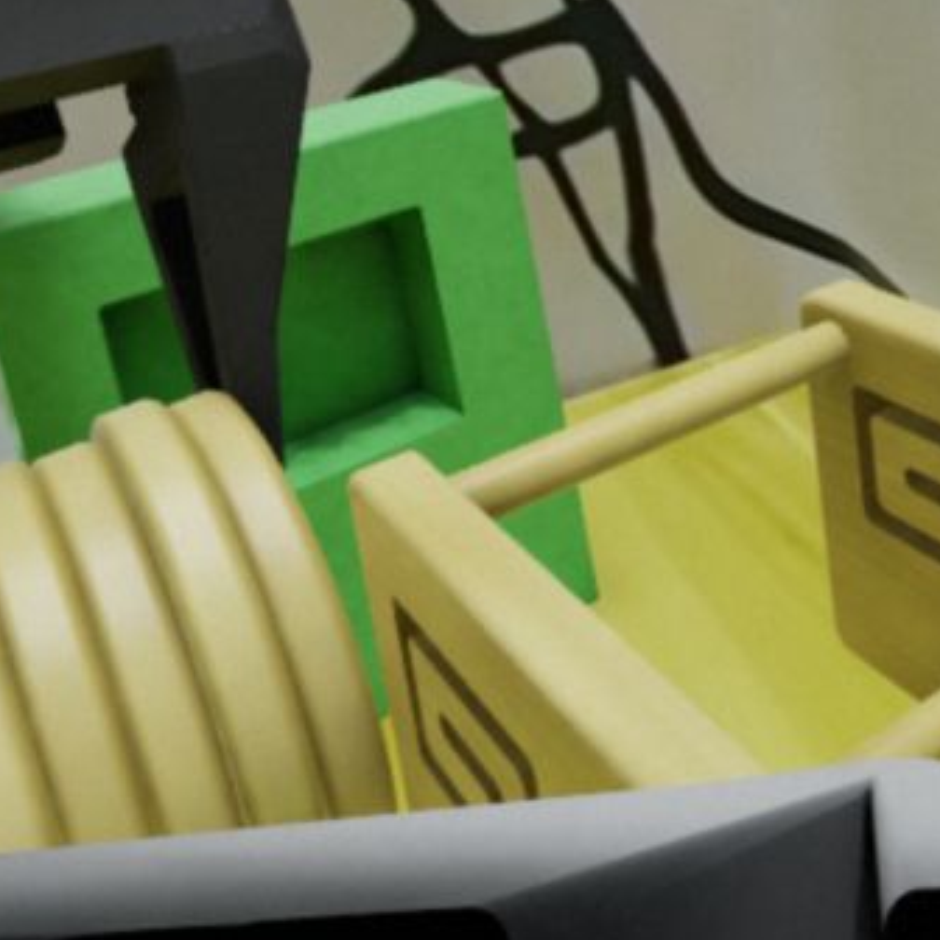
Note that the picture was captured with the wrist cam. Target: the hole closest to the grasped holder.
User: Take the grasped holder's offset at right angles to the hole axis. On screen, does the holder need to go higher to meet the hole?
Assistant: No

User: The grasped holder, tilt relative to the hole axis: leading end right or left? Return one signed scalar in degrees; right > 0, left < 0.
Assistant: 0.5

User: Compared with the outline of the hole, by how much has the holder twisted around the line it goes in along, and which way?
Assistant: Clockwise, 1.8°.
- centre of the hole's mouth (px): [297, 367]
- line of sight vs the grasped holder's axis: 40.9°
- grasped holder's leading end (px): [647, 554]

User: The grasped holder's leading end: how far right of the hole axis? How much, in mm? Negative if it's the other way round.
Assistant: -1.1

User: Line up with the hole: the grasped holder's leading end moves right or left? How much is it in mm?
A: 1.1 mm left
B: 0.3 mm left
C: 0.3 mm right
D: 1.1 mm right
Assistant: D
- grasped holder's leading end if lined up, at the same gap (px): [654, 676]
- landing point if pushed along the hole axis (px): [290, 295]
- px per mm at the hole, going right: 4.1
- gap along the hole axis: 167.1 mm
